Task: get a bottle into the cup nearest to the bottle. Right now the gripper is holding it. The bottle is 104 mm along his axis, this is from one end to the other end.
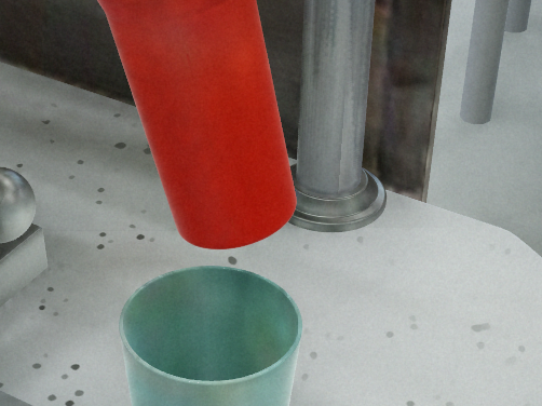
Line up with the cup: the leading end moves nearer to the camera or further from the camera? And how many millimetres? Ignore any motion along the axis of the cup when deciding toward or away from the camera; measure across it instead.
6.6 mm nearer
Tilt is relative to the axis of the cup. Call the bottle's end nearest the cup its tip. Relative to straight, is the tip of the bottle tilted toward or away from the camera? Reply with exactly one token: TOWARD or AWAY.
TOWARD
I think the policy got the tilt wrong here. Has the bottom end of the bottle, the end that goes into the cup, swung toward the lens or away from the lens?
toward
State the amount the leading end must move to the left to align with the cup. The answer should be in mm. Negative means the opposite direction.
6.5
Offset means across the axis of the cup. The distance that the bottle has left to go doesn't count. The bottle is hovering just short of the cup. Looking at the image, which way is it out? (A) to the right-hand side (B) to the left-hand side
A
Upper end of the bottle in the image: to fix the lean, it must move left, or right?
right
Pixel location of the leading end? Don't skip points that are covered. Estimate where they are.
(237, 217)
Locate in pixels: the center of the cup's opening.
(210, 321)
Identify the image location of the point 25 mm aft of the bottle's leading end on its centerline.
(214, 131)
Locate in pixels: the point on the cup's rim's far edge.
(212, 267)
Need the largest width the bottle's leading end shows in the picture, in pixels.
123
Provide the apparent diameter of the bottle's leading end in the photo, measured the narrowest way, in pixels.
64
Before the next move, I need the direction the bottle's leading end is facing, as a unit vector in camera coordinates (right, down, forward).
[0.24, 0.81, 0.54]
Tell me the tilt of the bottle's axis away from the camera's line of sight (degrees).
59
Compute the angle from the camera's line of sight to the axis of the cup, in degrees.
50
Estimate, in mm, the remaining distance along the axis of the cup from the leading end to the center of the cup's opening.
29.0 mm
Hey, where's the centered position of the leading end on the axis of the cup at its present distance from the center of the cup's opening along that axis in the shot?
(211, 232)
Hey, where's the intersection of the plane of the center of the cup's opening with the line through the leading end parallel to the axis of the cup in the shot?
(235, 305)
